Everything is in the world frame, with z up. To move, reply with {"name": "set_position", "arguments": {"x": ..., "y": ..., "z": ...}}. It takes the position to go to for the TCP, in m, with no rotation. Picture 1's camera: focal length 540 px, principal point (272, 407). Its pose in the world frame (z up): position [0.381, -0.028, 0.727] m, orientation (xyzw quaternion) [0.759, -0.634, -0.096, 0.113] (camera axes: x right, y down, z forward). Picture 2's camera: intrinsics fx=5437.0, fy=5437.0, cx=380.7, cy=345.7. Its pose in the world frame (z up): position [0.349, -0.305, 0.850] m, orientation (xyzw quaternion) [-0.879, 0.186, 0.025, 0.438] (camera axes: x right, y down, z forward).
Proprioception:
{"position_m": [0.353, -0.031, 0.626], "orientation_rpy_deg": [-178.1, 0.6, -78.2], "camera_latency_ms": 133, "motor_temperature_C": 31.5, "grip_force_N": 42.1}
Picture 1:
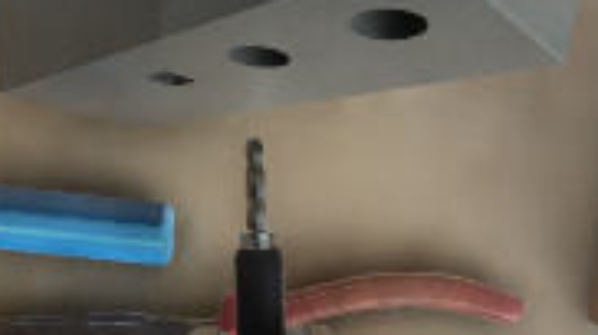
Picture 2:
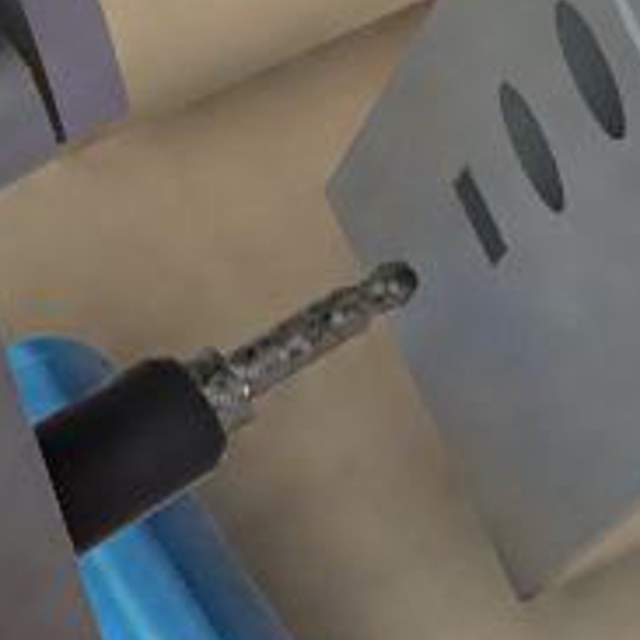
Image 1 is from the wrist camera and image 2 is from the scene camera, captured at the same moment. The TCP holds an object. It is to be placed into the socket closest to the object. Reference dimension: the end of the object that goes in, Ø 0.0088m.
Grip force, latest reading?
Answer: 42.1 N
